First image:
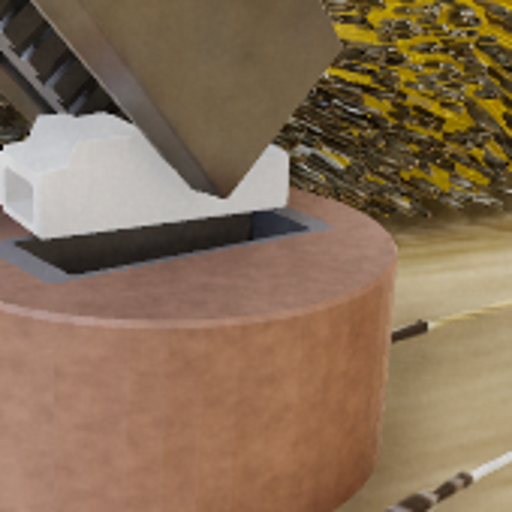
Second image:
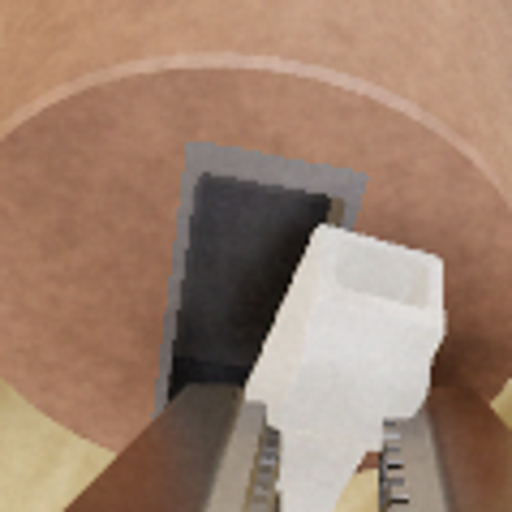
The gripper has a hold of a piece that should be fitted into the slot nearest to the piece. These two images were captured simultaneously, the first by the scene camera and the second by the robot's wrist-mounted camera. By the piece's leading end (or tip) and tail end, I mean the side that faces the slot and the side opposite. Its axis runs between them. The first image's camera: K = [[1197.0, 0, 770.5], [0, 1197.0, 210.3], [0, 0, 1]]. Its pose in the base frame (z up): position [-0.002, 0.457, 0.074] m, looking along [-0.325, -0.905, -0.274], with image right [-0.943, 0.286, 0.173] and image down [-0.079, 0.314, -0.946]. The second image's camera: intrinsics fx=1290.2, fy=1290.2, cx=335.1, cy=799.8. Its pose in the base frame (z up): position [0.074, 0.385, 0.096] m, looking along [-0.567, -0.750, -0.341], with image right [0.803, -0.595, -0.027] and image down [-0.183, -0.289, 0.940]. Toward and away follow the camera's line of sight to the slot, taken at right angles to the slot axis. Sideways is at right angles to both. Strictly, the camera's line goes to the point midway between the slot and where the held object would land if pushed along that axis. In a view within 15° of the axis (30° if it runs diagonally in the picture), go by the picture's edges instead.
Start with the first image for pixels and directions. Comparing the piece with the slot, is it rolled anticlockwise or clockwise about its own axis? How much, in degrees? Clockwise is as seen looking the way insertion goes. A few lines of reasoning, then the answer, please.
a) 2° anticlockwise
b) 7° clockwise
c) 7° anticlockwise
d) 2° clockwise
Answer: Across its leading end, its midline runs from (19, 226) to (266, 195)
Matched to the slot, that would run from (27, 231) to (258, 191)
So it's rolled about 7° clockwise
Answer: b
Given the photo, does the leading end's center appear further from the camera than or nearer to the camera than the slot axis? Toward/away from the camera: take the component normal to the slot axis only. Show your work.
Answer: The first image: leading end at (152, 209), slot at (172, 235)
The second image: leading end at (323, 354), slot at (245, 318)
Let g be the gap along the axis, d the offset away from the first image's camera, and s the offset to the right in the first image
s ≈ -2.0 mm
In the first image it looks 2.8 mm out along the axis: 0.94 g + 0.34 d = 2.8
In the second image it looks 6.5 mm across the axis (right is positive): 0.78 d - 0.63 s = 6.5
Solving: g = 0.5 mm, d = 6.7 mm
Answer: Further
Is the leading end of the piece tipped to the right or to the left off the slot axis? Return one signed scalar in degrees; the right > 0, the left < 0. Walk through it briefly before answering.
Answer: Leading end at (152, 209)
10 mm back along its center line: (153, 122)
If it were straight, that would be at (155, 122)
The difference has a component of 1.8 px to the left
At about 10.36 px/mm, that's 1.8 / 10.36 = 0.2 mm
Its tail end leans asin(0.2 / 10) = 1° that way, so its leading end points to the right
Answer: 1
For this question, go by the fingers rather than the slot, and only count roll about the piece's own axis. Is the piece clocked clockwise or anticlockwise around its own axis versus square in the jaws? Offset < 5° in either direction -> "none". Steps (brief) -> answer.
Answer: Across its leading end, its midline runs from (19, 226) to (266, 195)
Square in the fingers, that would run from (44, 238) to (242, 185)
So it's rolled about 19° clockwise
Answer: Clockwise
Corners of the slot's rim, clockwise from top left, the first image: (10, 242), (253, 202), (312, 229), (71, 275)
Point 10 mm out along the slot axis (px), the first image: (175, 145)
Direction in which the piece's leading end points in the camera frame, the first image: [-0.16, 0.95, 0.28]
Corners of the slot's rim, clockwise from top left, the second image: (197, 171), (347, 199), (282, 431), (164, 413)
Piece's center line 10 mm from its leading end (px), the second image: (321, 457)
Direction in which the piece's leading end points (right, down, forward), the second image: [0.02, -0.93, 0.35]
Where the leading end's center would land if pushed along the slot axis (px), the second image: (323, 348)
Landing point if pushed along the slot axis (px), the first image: (152, 214)
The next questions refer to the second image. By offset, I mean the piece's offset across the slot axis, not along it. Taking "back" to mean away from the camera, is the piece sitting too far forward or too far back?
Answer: too far back
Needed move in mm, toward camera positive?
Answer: 2.9 mm
